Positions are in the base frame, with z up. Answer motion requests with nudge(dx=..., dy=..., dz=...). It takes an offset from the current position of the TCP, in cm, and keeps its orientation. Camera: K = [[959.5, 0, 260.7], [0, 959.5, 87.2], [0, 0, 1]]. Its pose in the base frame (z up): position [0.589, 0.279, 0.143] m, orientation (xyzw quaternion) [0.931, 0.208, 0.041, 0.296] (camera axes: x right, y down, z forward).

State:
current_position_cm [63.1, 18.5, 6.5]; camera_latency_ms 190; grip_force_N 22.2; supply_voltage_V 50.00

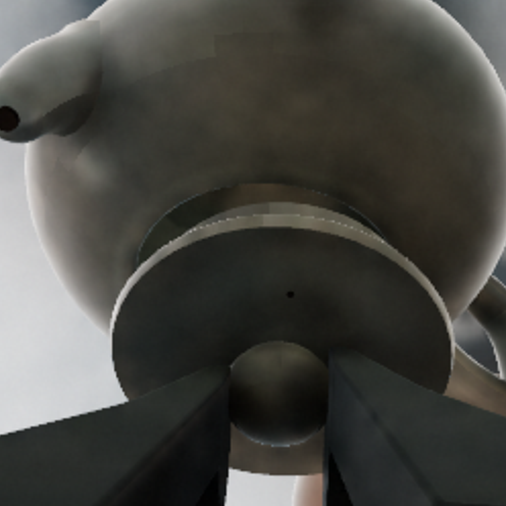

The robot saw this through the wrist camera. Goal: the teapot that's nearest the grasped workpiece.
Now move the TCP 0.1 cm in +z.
nudge(dx=0.0, dy=0.0, dz=0.1)
